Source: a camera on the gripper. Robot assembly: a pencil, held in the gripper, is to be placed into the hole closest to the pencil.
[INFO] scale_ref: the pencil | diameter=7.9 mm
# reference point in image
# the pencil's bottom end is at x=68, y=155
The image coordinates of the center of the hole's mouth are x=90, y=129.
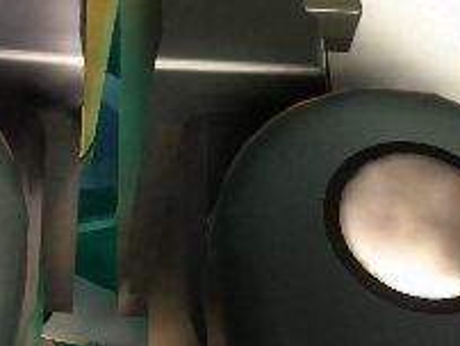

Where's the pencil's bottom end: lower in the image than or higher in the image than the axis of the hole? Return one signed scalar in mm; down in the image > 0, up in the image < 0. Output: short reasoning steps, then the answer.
Leading end at x=68, y=155, hole at x=90, y=129
Gap along the axis ≈ 53.1 mm
Pushed straight in, it lands at x=107, y=159
Its miss has a component of 29.6 px down in the image
Scale that way ≈ 4.9 px/mm
Offset = 29.6 / 4.9 = 6.0 mm
Answer: 6.0
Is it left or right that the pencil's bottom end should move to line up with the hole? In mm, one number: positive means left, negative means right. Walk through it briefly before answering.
Leading end at x=68, y=155, hole at x=90, y=129
Gap along the axis ≈ 53.1 mm
Pushed straight in, it lands at x=107, y=159
Its miss has a component of 16.3 px right
Scale that way ≈ 4.82 px/mm
Offset = 16.3 / 4.82 = 3.4 mm
Answer: 3.4
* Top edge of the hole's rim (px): x=90, y=98
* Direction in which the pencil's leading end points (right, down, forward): [-0.01, 0.36, 0.93]
